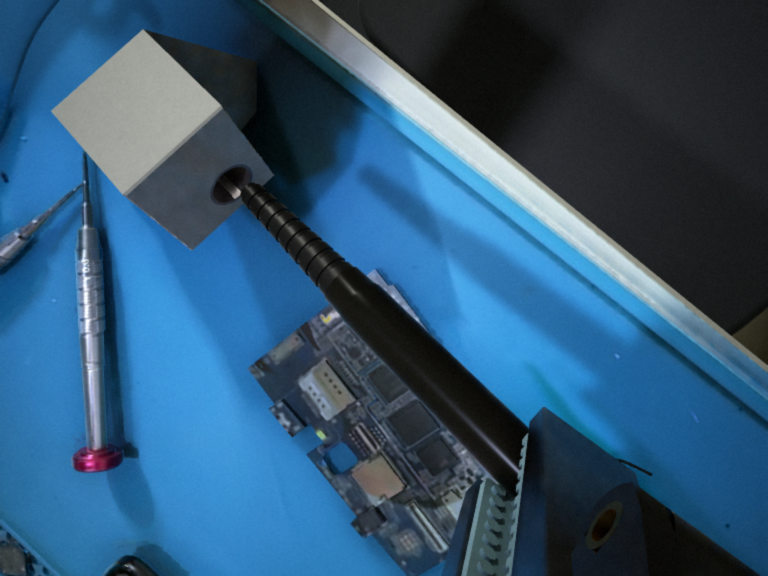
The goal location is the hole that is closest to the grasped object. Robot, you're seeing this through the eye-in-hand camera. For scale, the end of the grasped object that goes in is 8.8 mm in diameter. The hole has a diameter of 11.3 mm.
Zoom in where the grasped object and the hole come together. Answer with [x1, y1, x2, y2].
[170, 80, 340, 250]
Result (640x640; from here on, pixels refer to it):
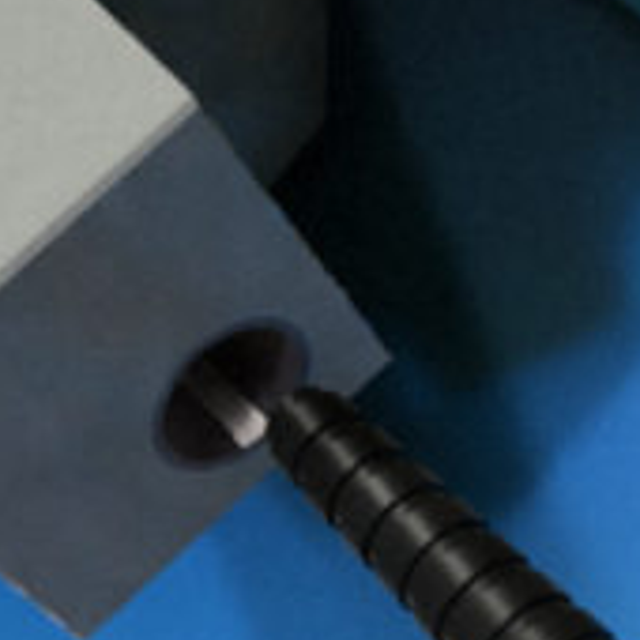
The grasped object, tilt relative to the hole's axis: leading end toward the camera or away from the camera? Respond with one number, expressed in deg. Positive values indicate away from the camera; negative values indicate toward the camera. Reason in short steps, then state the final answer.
Leading end at (293, 414)
10 mm back along its center line: (387, 507)
If it were straight, that would be at (381, 505)
The difference has a component of 5.6 px away from the camera
At about 8.43 px/mm, that's 5.6 / 8.43 = 0.7 mm
Its back end leans asin(0.7 / 10) = 4° that way, so its leading end points toward the camera
Answer: -4
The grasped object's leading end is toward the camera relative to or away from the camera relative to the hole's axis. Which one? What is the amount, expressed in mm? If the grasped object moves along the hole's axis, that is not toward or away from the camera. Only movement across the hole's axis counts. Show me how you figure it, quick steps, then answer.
Leading end at (293, 414), hole at (232, 395)
Gap along the axis ≈ 6.5 mm
Pushed straight in, it lands at (238, 357)
Its miss has a component of 23.1 px toward the camera
Scale that way ≈ 9.06 px/mm
Offset = 23.1 / 9.06 = 2.5 mm
Answer: toward, 2.5 mm
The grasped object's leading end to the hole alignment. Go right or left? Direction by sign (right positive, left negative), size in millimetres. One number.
-2.1
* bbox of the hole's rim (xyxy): [162, 327, 300, 461]
